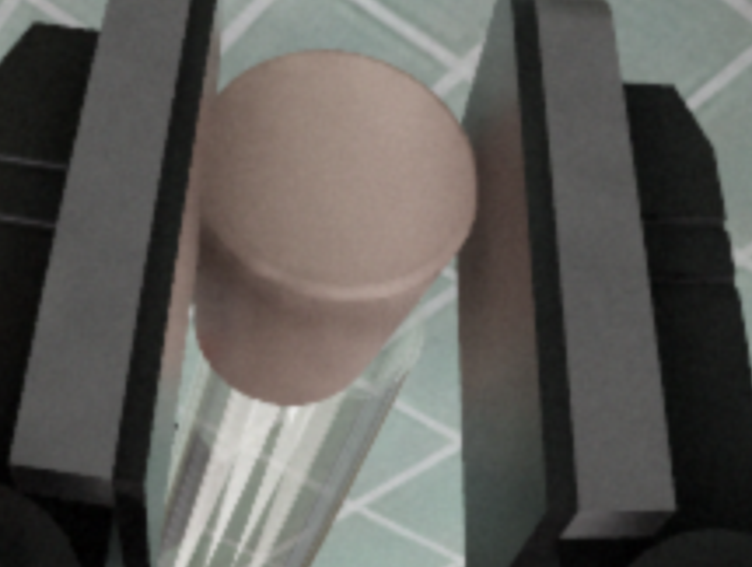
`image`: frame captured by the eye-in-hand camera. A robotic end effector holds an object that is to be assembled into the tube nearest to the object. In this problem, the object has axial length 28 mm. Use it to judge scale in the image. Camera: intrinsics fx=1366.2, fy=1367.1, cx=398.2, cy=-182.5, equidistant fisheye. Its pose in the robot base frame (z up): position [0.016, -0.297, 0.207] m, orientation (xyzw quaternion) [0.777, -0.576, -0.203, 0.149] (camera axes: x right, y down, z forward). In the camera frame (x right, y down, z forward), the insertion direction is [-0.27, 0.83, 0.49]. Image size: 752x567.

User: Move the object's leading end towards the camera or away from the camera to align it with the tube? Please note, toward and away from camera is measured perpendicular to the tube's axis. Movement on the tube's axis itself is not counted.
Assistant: Away
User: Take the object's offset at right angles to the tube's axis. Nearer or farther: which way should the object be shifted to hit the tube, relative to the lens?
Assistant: Farther
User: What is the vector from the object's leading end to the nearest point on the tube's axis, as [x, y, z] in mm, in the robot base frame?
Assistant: [0.0, -3.3, -7.2]
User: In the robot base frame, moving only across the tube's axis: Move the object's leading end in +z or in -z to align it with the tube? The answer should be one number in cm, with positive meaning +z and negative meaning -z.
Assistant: -0.72
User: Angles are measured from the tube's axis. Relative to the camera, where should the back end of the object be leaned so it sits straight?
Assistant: Away from the camera
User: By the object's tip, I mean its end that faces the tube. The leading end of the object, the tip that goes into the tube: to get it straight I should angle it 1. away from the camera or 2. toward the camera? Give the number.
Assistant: 2
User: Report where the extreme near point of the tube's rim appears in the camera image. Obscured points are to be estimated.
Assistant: (299, 375)
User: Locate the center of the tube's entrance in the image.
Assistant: (325, 306)
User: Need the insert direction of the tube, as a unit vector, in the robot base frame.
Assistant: [-1.00, 0.02, -0.01]
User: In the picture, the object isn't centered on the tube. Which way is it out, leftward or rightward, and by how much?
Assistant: Leftward, 2.7 mm
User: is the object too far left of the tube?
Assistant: yes
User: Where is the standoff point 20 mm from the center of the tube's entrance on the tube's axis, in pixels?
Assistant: (383, 157)
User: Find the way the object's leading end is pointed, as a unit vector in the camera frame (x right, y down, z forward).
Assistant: [-0.20, 0.69, 0.69]
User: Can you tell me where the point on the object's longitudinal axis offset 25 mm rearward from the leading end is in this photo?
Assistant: (333, 182)
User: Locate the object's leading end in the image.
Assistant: (284, 323)
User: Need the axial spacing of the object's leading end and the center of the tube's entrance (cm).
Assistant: 0.48 cm
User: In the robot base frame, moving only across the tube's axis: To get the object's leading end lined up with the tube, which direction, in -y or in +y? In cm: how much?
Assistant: -y, 0.33 cm
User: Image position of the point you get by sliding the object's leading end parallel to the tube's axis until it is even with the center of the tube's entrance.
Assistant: (273, 355)
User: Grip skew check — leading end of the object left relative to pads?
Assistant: Yes
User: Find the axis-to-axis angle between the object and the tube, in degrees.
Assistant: 14 deg
